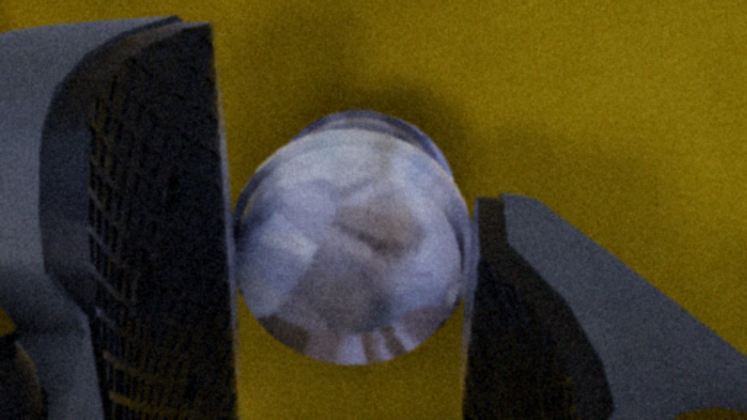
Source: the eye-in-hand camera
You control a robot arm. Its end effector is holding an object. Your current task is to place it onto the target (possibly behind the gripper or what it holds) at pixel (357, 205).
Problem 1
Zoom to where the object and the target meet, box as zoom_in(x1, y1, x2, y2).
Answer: zoom_in(170, 20, 540, 390)
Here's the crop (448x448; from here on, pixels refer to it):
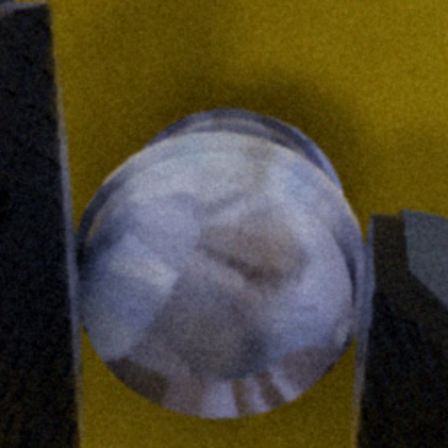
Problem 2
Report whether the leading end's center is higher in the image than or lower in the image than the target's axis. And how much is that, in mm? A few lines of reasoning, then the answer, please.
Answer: Leading end at (220, 268), target at (227, 224)
Gap along the axis ≈ 28.1 mm
Pushed straight on, it lands at (229, 224)
Its miss has a component of 0.5 px down in the image
Scale that way ≈ 8.65 px/mm
Offset = 0.5 / 8.65 = 0.1 mm
So: lower, 0.1 mm
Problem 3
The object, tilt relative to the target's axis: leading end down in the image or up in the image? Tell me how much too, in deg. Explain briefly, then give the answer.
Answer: Leading end at (220, 268)
10 mm back along its center line: (211, 321)
If it were straight, that would be at (216, 290)
The difference has a component of 31.9 px down in the image
At about 12.21 px/mm, that's 31.9 / 12.21 = 2.6 mm
Its tail end leans asin(2.6 / 10) = 15° that way, so its leading end points up in the image
So: up, 15 degrees
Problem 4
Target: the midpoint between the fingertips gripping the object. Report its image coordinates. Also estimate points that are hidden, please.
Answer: (220, 265)
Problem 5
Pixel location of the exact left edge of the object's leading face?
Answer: (75, 265)
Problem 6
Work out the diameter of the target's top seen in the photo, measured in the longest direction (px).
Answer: 203 px
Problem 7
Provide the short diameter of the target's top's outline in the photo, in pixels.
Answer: 199 px
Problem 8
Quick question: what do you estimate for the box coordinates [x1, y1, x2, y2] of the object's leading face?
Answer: [76, 130, 366, 392]
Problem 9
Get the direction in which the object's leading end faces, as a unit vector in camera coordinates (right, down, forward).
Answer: [0.06, -0.40, 0.92]
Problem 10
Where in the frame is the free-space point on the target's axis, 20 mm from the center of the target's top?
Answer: (220, 252)
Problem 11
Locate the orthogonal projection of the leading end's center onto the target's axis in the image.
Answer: (217, 267)
